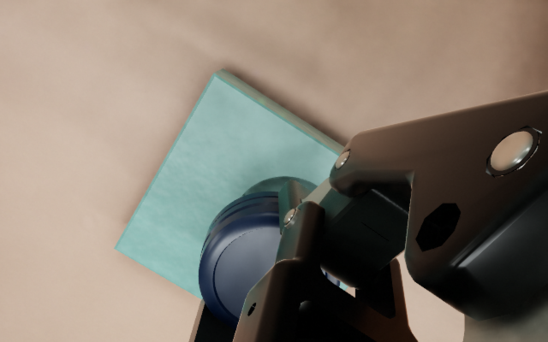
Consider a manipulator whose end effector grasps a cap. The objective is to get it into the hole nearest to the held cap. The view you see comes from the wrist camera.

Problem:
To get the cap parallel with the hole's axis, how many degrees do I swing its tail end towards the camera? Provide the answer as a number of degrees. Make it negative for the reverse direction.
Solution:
-3
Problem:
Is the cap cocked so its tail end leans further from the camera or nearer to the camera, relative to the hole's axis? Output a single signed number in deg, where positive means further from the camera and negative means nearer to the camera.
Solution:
-3
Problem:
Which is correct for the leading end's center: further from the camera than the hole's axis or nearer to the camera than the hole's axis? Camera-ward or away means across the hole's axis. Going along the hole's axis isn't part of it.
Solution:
nearer
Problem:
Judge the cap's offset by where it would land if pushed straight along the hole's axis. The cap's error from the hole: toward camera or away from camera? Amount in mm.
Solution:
Toward camera, 5.1 mm.
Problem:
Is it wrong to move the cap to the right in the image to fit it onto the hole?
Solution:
No
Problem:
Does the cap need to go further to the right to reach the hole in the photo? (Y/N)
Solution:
Y
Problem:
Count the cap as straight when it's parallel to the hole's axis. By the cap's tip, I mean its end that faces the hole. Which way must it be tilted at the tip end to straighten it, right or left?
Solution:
right
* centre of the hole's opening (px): (286, 228)
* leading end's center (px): (268, 250)
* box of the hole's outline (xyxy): [231, 176, 341, 275]
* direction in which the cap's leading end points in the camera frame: [-0.05, -0.29, 0.96]
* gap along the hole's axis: 30.1 mm
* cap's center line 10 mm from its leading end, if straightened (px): (265, 265)
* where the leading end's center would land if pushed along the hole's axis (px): (275, 215)
